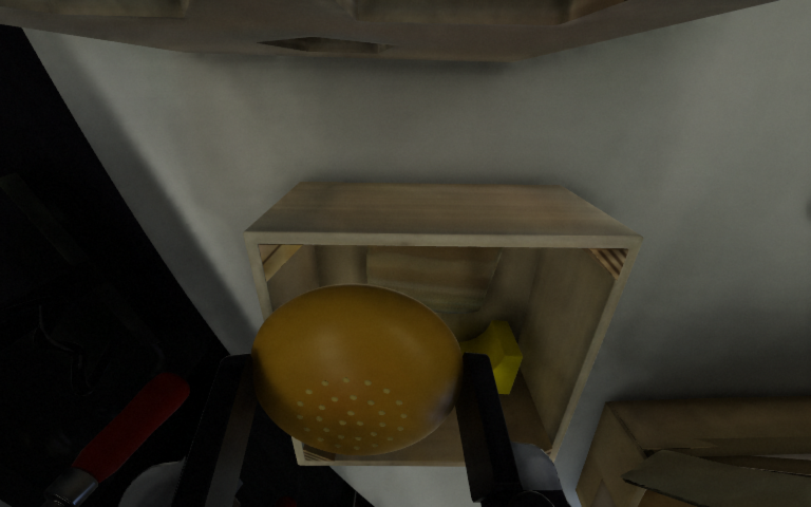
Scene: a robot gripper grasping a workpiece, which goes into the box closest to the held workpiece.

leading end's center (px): (360, 363)
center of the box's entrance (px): (432, 376)
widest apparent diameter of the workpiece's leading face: 199 px
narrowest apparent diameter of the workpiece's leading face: 143 px
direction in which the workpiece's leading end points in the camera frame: [0.00, -0.47, 0.88]
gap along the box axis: 1.2 cm
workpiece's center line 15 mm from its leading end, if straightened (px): (354, 400)
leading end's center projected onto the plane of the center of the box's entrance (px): (364, 339)
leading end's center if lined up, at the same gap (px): (435, 402)

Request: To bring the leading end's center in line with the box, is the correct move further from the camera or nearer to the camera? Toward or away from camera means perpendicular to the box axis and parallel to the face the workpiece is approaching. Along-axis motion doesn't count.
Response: further

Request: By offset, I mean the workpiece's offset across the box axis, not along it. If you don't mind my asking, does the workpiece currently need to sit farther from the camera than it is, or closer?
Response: farther
